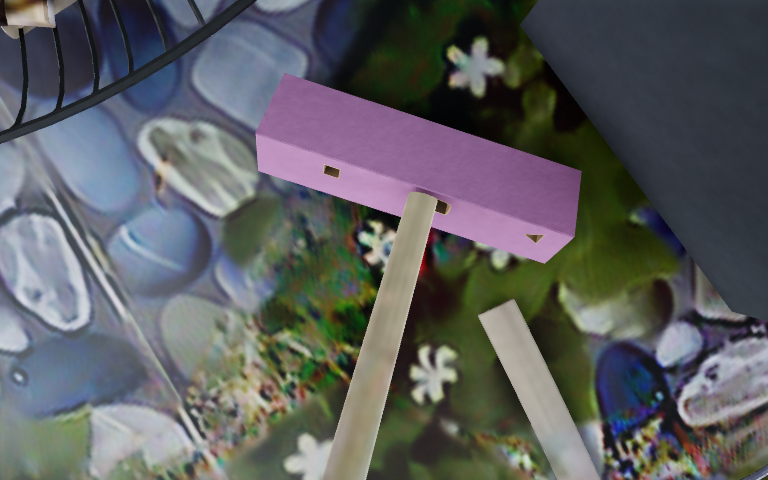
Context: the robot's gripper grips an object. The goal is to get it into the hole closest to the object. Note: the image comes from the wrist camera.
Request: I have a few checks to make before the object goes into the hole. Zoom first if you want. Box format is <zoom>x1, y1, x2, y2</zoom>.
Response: <zoom>340, 150, 500, 310</zoom>
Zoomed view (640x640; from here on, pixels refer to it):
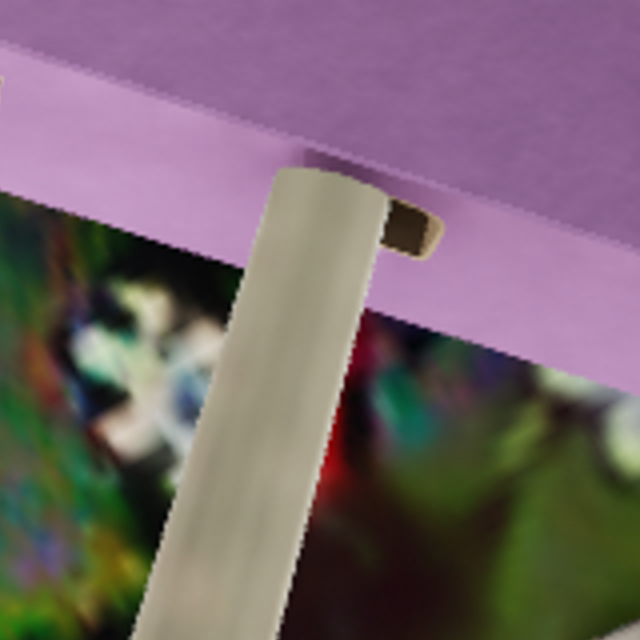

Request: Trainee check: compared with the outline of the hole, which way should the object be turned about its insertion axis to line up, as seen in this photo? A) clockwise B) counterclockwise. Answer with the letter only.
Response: A

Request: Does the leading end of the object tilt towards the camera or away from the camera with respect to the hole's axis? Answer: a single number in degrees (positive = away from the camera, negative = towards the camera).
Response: 11

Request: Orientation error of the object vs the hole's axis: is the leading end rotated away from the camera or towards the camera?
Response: Away

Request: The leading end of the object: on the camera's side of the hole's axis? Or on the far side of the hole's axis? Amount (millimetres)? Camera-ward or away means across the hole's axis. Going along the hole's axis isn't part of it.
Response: Camera's side, 5.1 mm

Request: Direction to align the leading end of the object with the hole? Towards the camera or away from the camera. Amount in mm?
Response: Away, 5.1 mm
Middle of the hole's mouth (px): (375, 219)
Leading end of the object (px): (330, 195)
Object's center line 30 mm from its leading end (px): (252, 479)
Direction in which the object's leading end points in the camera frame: [0.24, -0.75, 0.62]
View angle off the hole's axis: 58°
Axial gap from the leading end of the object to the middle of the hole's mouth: 2.1 mm
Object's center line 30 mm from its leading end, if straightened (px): (243, 517)
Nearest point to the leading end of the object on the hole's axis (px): (370, 239)
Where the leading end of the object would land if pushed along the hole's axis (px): (336, 174)
